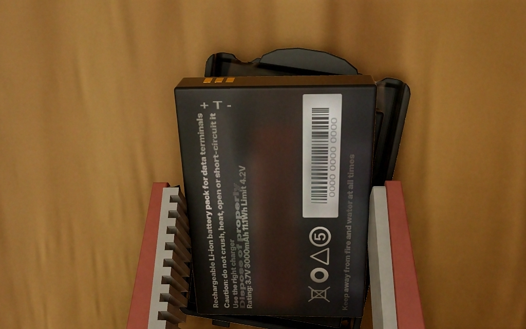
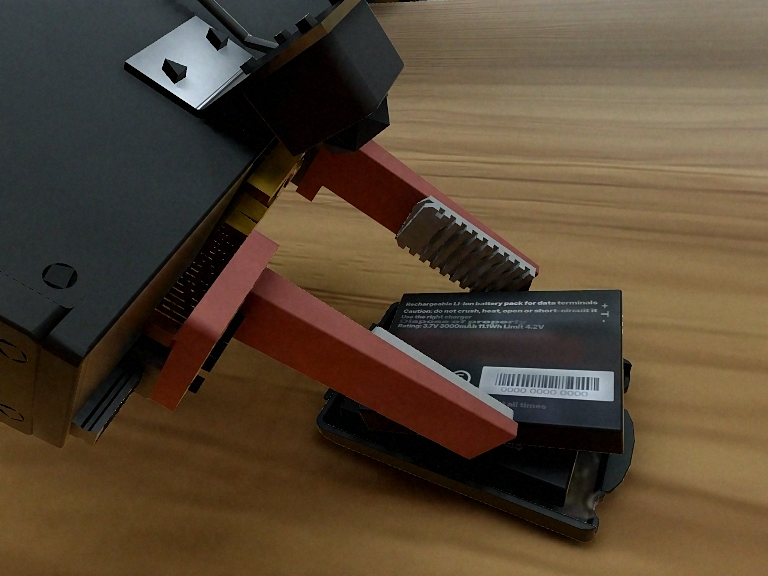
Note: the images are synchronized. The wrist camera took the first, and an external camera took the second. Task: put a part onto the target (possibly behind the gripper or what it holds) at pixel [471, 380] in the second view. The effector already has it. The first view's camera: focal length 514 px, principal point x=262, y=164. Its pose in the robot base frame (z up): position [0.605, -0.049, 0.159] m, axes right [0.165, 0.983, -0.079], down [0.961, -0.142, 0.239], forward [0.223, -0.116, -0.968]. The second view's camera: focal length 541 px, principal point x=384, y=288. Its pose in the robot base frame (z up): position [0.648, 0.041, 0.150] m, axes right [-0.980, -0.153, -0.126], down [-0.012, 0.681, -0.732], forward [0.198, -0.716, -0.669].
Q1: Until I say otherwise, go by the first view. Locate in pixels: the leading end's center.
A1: x=278, y=195
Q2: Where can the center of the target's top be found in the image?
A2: x=280, y=213
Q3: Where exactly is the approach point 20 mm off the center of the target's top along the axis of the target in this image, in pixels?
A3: x=276, y=239
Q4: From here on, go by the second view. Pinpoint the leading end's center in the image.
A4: x=497, y=371
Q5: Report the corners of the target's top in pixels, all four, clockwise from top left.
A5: x=403, y=302, x=604, y=353, x=567, y=492, x=336, y=408
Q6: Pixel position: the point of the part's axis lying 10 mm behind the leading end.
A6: x=491, y=349
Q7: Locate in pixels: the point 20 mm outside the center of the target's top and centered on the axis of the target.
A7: x=470, y=337
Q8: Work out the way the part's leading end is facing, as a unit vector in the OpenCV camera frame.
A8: [0.30, 0.74, 0.61]
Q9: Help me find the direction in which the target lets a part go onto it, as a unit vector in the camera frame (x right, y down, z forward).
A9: [0.13, 0.73, 0.67]
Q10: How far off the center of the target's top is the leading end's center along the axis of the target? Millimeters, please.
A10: 6.4 mm
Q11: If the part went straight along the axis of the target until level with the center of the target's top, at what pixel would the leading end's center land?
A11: x=496, y=384
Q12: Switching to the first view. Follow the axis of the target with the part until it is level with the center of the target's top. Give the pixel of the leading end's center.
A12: x=279, y=188
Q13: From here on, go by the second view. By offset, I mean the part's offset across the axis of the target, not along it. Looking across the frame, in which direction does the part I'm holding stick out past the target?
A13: To the right.
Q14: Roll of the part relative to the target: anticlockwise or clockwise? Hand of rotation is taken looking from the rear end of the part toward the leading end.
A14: Anticlockwise
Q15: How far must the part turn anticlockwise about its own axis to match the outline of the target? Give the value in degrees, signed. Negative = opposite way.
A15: -9
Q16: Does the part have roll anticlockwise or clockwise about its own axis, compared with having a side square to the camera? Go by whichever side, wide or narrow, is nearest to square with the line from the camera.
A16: Clockwise
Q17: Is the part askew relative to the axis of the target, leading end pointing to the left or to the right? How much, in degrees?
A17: Right, 10°
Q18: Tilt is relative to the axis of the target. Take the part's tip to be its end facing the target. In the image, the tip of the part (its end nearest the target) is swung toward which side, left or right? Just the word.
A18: right
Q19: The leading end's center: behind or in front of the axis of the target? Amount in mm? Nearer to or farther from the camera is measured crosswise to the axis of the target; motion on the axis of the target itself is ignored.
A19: In front, 1.2 mm
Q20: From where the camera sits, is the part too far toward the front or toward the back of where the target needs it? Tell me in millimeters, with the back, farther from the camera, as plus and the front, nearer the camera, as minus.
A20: -1.2 mm
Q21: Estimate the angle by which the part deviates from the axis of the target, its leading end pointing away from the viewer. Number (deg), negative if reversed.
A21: -1
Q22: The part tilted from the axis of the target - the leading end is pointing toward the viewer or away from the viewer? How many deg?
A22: Toward, 1°
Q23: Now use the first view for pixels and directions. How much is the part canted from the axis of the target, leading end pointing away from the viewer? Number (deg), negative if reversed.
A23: -10
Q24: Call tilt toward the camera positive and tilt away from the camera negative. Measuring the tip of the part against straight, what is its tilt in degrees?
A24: +10°
